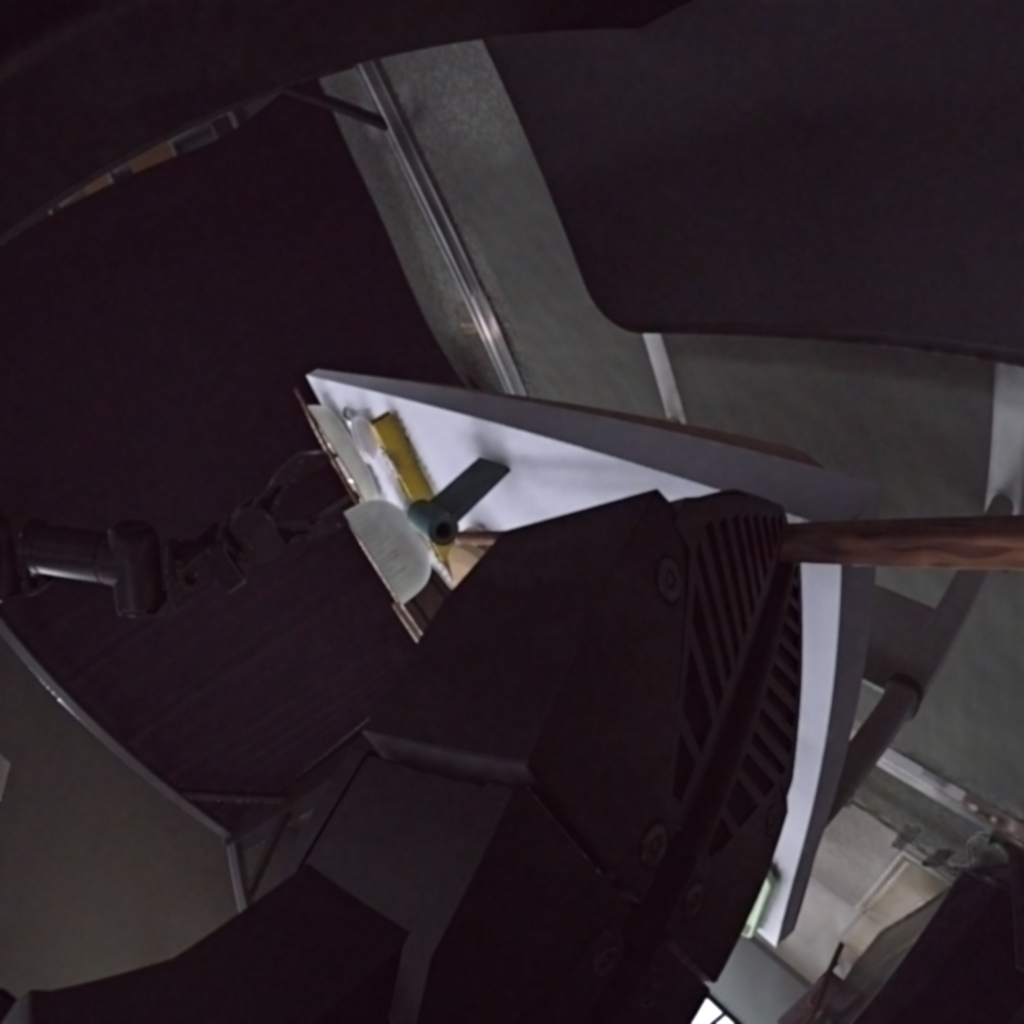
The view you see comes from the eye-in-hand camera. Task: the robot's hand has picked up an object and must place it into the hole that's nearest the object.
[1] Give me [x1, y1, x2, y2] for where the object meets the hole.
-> [400, 490, 500, 590]
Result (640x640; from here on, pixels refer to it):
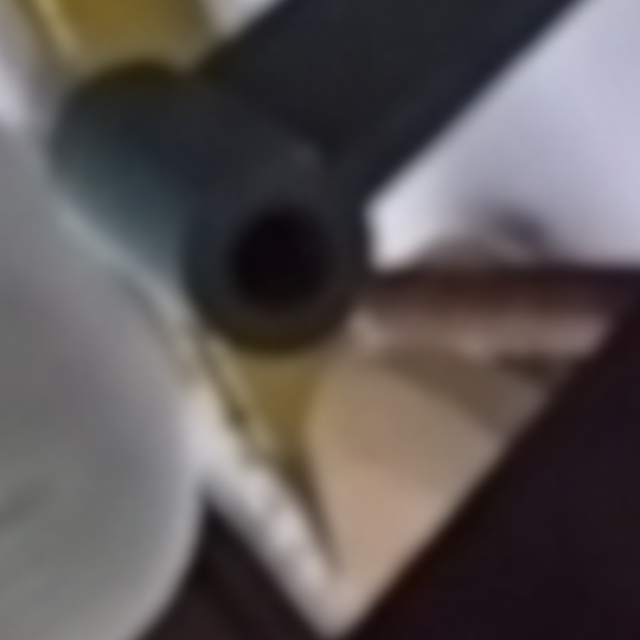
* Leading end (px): [388, 300]
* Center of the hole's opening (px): [280, 259]
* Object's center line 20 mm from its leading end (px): [518, 303]
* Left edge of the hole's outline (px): [225, 266]
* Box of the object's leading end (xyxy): [352, 261, 424, 339]
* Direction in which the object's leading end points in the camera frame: [-0.48, 0.03, 0.88]
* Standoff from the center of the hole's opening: 9.1 mm
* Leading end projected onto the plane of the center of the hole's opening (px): [339, 265]
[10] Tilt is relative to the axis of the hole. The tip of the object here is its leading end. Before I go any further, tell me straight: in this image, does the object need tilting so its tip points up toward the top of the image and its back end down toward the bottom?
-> Yes
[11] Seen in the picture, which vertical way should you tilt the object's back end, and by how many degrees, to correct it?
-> Down, 15°
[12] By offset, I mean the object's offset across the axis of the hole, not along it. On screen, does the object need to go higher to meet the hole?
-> Yes
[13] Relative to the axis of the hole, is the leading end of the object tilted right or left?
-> Left
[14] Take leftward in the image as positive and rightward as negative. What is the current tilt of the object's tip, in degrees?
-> 2°
